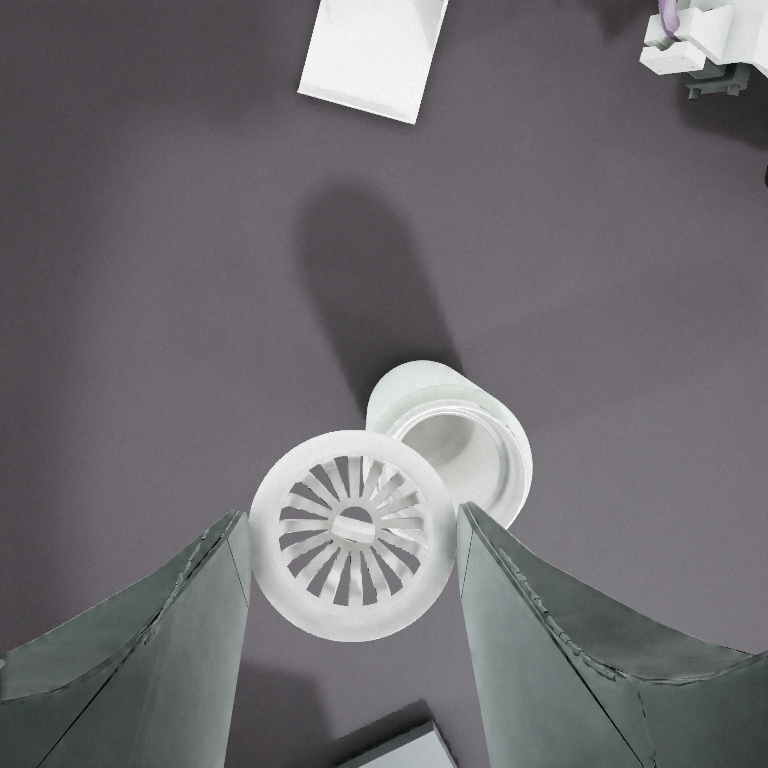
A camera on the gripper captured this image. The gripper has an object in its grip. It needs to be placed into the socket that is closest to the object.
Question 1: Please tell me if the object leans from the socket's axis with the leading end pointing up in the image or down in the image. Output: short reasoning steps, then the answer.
Leading end at (355, 523)
10 mm back along its center line: (353, 530)
If it were straight, that would be at (353, 536)
The difference has a component of 6.2 px up in the image
At about 4.64 px/mm, that's 6.2 / 4.64 = 1.3 mm
Its rear end leans asin(1.3 / 10) = 7° that way, so its leading end points down in the image
So: Down
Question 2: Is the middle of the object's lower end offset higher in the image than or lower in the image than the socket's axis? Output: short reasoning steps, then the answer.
Leading end at (355, 523), socket at (452, 479)
Gap along the axis ≈ 80.4 mm
Pushed straight in, it lands at (361, 456)
Its miss has a component of 23.3 px up in the image
Scale that way ≈ 2.97 px/mm
Offset = 23.3 / 2.97 = 7.8 mm
So: Higher
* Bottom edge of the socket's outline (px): (452, 549)
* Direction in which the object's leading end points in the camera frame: [-0.01, 0.04, 1.00]
